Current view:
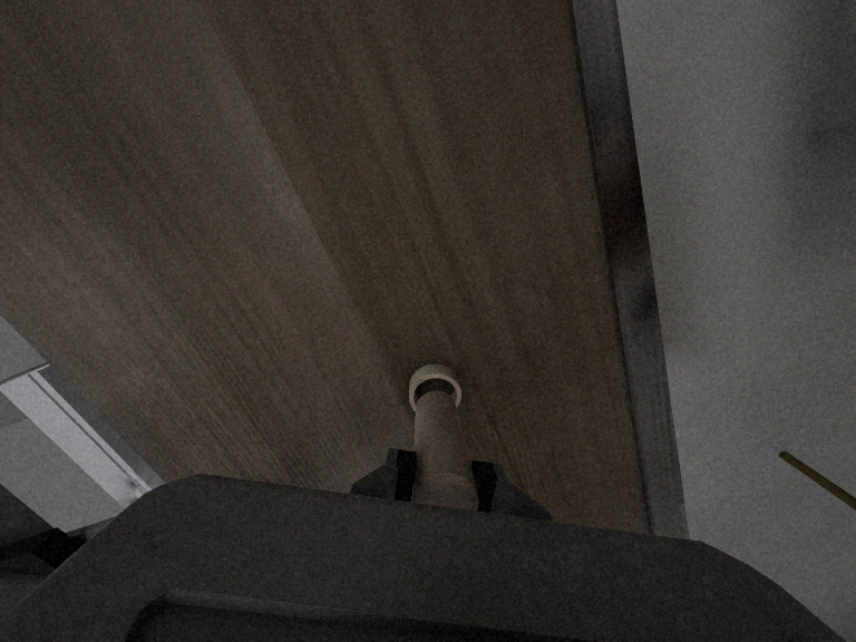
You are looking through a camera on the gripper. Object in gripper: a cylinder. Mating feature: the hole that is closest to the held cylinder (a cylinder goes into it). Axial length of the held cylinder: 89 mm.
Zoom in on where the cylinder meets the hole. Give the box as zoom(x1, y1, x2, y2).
zoom(280, 290, 590, 600)
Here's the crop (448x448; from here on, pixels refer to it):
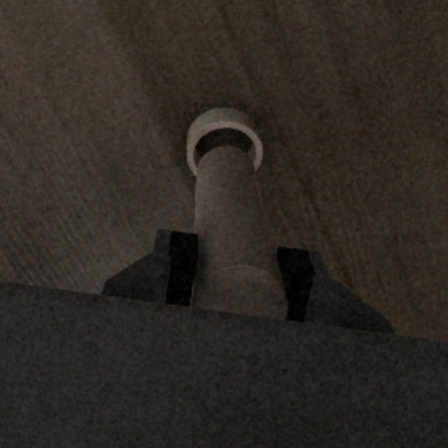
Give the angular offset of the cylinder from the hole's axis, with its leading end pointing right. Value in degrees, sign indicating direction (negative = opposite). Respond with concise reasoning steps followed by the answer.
Leading end at (225, 172)
50 mm back along its center line: (231, 233)
If it were straight, that would be at (233, 252)
The difference has a component of 0.2 px left
At about 2.53 px/mm, that's 0.2 / 2.53 = 0.1 mm
Its rear end leans asin(0.1 / 50) = 0° that way
=> 0
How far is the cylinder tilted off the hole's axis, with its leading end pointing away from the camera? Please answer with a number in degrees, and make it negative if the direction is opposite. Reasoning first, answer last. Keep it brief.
Leading end at (225, 172)
50 mm back along its center line: (231, 233)
If it were straight, that would be at (233, 252)
The difference has a component of 17.8 px closer to the camera
At about 1.93 px/mm, that's 17.8 / 1.93 = 9.2 mm
Its rear end leans asin(9.2 / 50) = 11° that way, so its leading end points farther from the camera
=> 11
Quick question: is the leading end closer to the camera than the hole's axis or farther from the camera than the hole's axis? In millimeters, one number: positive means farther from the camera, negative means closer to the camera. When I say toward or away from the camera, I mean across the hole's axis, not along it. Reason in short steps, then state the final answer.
Leading end at (225, 172), hole at (224, 154)
Gap along the axis ≈ 10.4 mm
Pushed straight in, it lands at (224, 159)
Its miss has a component of 5.1 px farther from the camera
Scale that way ≈ 1.59 px/mm
Offset = 5.1 / 1.59 = 3.2 mm
=> 3.2
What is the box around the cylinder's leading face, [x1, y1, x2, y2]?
[196, 145, 254, 199]
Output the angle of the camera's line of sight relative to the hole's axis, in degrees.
36°
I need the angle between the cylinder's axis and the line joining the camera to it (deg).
27°
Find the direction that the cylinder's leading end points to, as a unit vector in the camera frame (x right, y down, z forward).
[-0.02, -0.19, 0.98]
